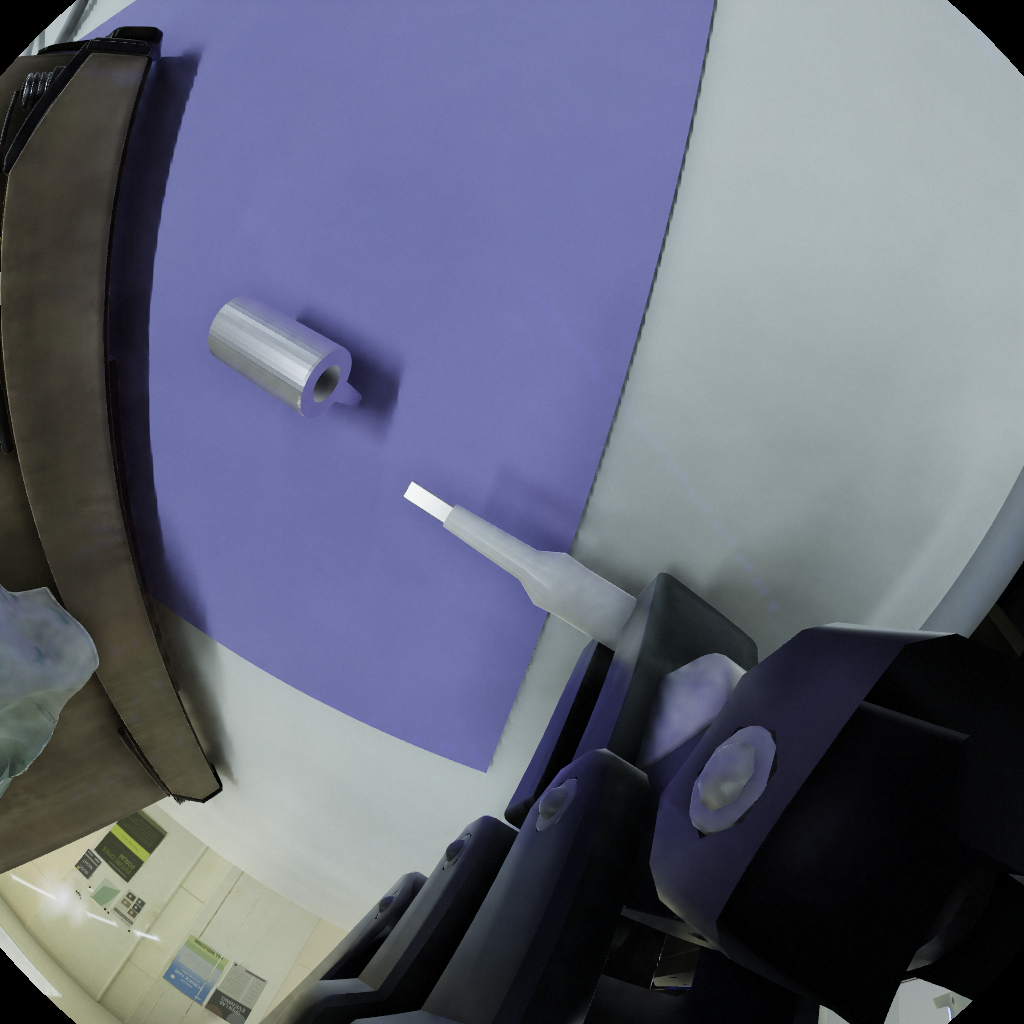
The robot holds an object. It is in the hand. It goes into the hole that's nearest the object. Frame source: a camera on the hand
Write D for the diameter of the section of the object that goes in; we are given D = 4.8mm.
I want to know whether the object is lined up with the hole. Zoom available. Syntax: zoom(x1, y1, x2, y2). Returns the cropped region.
zoom(190, 200, 620, 630)
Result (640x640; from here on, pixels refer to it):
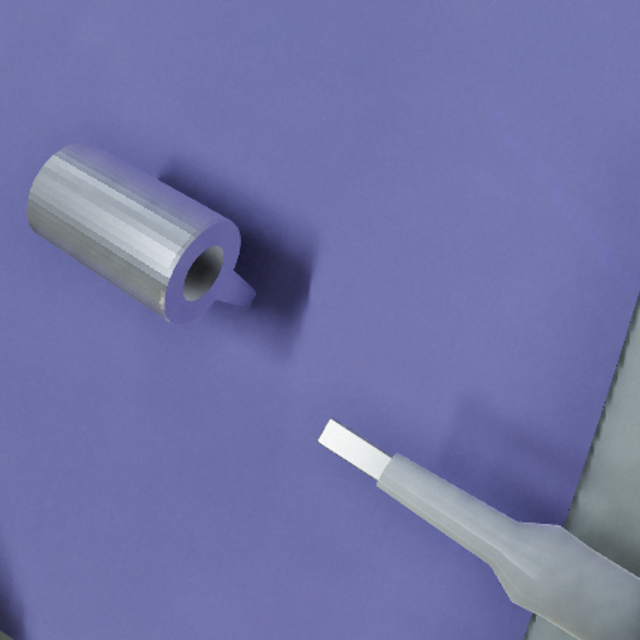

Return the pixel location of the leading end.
(324, 428)

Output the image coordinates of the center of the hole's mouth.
(203, 273)

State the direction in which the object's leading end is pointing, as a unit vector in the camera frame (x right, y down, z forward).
[-0.84, -0.53, 0.02]

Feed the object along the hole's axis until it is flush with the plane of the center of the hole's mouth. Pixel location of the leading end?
(147, 313)

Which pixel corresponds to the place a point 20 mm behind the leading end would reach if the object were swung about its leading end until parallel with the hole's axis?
(488, 532)

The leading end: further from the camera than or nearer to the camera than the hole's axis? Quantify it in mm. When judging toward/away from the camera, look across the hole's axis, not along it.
7 mm nearer

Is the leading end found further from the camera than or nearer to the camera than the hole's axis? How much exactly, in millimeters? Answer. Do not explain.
7 mm nearer
